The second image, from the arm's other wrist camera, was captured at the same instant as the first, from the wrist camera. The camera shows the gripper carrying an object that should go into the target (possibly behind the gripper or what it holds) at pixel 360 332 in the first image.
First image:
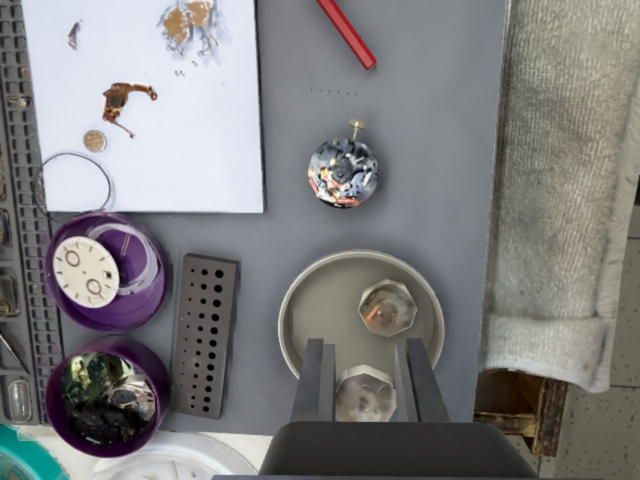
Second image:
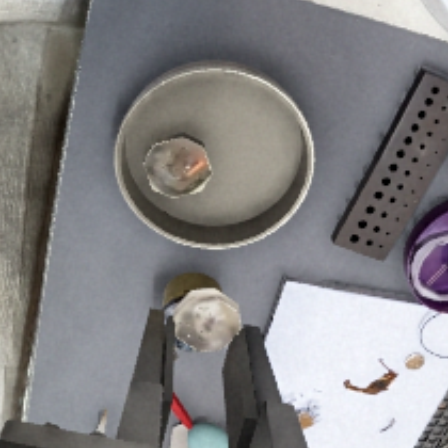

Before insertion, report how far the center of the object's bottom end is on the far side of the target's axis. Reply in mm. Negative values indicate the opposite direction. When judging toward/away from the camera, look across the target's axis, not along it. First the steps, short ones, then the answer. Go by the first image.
The first image: leading end at (364, 393), target at (360, 332)
The second image: leading end at (206, 316), target at (214, 165)
Let g be the gap along the axis, d the offset away from the first image's camera, and s the offset to the right in the first image
s ≈ 0.9 mm
In the first image it looks 16.5 mm out along the axis: 0.38 g + 0.93 d - 0.01 s = 16.5
In the second image it looks 39.4 mm out along the axis: 0.44 g - 0.87 d - 0.2 s = 39.4
Solving: g = 69.2 mm, d = -10.5 mm
So: -10.5

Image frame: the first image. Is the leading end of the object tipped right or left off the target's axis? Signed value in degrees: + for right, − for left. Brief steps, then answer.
Leading end at (364, 393)
10 mm back along its center line: (365, 416)
If it were straight, that would be at (364, 413)
The difference has a component of 0.7 px right
At about 3.96 px/mm, that's 0.7 / 3.96 = 0.2 mm
Its rear end leans asin(0.2 / 10) = 1° that way, so its leading end points left
So: -1

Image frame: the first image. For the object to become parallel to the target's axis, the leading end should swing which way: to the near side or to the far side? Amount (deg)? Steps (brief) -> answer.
Leading end at (364, 393)
10 mm back along its center line: (365, 416)
If it were straight, that would be at (364, 413)
The difference has a component of 2.7 px to the far side
At about 3.58 px/mm, that's 2.7 / 3.58 = 0.8 mm
Its rear end leans asin(0.8 / 10) = 5° that way, so its leading end points to the near side
So: 5° to the far side

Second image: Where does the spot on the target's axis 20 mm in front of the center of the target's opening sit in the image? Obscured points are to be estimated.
(215, 193)

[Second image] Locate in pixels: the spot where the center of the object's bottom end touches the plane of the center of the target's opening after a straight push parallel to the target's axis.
(206, 191)

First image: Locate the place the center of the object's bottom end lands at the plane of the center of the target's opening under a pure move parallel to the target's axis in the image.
(361, 308)

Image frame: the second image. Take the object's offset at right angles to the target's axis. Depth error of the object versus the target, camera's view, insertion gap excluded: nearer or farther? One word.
farther

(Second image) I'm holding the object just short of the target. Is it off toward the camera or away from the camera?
It's off away from the camera.

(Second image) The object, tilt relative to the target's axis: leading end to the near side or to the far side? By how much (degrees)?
4° to the far side
